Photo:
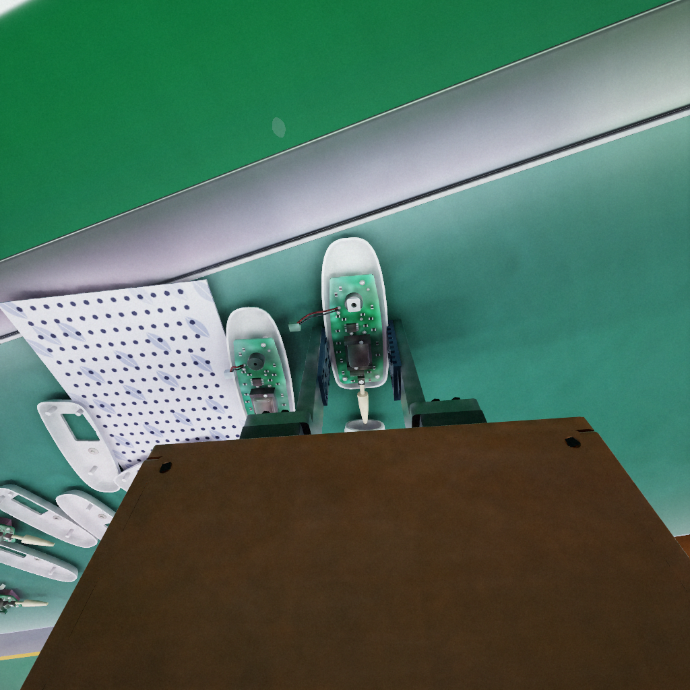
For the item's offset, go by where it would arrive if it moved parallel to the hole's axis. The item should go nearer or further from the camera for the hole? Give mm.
Nearer, 1.7 mm.
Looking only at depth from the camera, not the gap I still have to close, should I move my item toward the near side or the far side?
Toward the near side.
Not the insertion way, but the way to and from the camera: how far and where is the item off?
1.7 mm too far from the camera
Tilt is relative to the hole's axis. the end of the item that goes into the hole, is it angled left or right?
right
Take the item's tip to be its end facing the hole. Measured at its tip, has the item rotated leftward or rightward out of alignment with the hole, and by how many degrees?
Rightward, 5°
